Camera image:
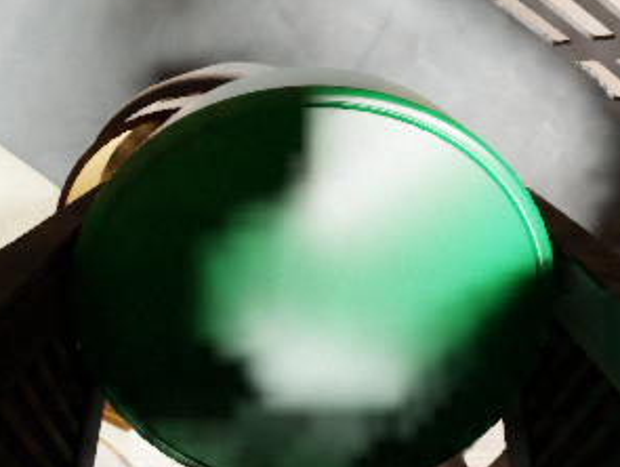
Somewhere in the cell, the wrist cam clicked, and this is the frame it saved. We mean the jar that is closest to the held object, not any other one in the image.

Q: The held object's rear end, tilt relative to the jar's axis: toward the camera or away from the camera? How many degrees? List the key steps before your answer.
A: Leading end at (311, 270)
20 mm back along its center line: (314, 334)
If it were straight, that would be at (315, 331)
The difference has a component of 2.7 px away from the camera
At about 6.39 px/mm, that's 2.7 / 6.39 = 0.4 mm
Its rear end leans asin(0.4 / 20) = 1° that way, so its leading end points toward the camera
Answer: away, 1 degree
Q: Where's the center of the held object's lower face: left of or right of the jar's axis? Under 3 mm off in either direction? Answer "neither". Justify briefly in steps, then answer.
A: Leading end at (311, 270), jar at (202, 264)
Gap along the axis ≈ 10.4 mm
Pushed straight on, it lands at (310, 247)
Its miss has a component of 103.7 px right
Scale that way ≈ 5.55 px/mm
Offset = 103.7 / 5.55 = 18.7 mm
Answer: right
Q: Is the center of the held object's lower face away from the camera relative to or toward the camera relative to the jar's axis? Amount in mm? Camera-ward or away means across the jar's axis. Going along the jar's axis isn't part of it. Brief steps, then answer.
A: Leading end at (311, 270), jar at (202, 264)
Gap along the axis ≈ 10.4 mm
Pushed straight on, it lands at (310, 247)
Its miss has a component of 36.9 px toward the camera
Scale that way ≈ 4.94 px/mm
Offset = 36.9 / 4.94 = 7.5 mm
Answer: toward, 7.5 mm
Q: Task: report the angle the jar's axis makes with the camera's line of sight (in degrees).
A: 26 degrees
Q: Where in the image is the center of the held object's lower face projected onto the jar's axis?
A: (192, 288)
